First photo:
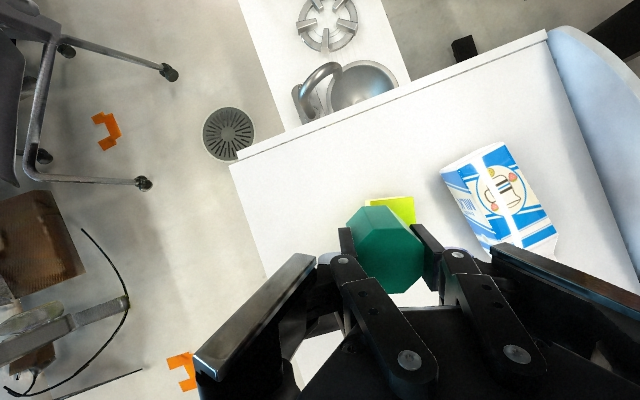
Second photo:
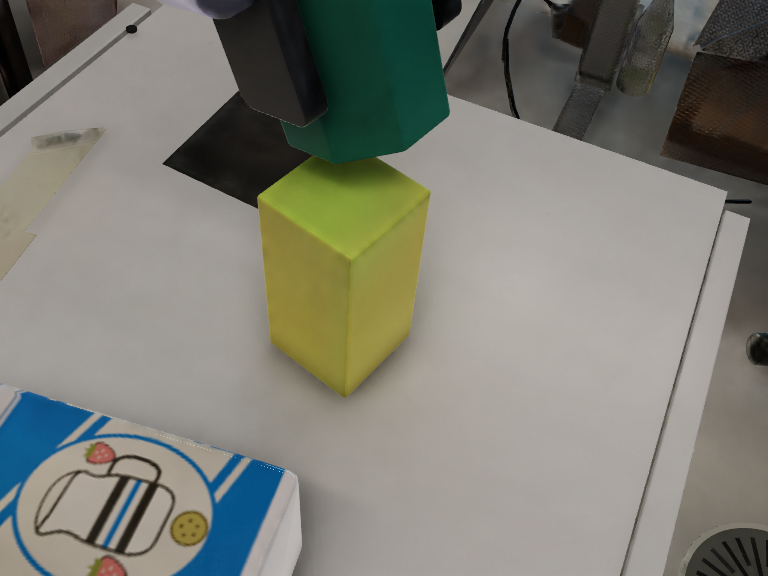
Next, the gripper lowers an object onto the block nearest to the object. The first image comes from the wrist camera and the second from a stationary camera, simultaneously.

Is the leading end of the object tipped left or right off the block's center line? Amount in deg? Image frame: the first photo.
6 degrees left
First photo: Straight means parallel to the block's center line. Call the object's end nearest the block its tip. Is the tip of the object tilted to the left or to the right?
The tip is tilted to the left.
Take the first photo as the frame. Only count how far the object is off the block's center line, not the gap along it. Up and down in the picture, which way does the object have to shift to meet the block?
Up
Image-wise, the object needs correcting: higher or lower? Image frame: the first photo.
Higher
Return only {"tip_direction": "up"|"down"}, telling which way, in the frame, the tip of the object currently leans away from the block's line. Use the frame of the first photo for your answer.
{"tip_direction": "up"}
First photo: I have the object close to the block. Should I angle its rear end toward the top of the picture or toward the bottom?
Top
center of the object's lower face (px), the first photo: [374, 233]
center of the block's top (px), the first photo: [393, 219]
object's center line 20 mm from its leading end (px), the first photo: [381, 246]
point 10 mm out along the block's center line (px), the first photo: [396, 221]
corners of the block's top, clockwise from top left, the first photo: [369, 200], [413, 196], [418, 239], [373, 243]
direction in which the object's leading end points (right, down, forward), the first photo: [-0.01, -0.27, 0.96]
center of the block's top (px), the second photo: [345, 192]
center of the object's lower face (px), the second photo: [367, 113]
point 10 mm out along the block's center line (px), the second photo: [346, 160]
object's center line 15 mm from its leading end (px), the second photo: [352, 56]
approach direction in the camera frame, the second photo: [-0.06, 0.62, 0.78]
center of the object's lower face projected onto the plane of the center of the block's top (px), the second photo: [365, 148]
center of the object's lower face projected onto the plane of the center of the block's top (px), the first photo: [373, 231]
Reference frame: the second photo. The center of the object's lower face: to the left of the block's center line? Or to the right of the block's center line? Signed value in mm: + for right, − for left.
4
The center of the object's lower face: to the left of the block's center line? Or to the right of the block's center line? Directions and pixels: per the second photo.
right
